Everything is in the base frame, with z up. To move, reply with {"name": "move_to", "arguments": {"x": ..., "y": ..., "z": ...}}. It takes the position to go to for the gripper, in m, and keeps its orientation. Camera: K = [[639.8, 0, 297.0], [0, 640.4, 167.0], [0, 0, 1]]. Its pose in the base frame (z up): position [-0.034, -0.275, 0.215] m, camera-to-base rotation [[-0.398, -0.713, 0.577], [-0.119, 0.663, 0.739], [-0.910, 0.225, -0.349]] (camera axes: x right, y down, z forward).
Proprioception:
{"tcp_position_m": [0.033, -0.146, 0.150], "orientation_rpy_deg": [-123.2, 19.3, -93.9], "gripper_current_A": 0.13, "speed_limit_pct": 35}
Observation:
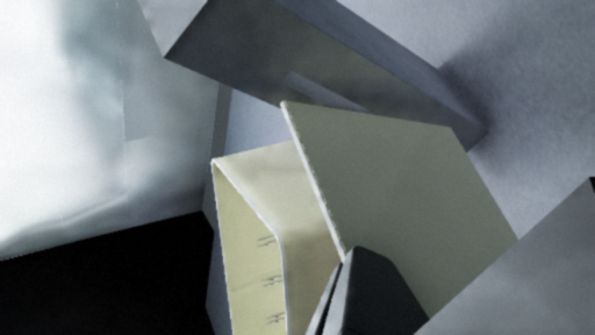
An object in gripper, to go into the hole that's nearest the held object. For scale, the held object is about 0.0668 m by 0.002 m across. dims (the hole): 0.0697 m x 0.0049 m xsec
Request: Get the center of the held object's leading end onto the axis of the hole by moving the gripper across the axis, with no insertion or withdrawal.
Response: {"name": "move_to", "arguments": {"x": 0.033, "y": -0.140, "z": 0.150}}
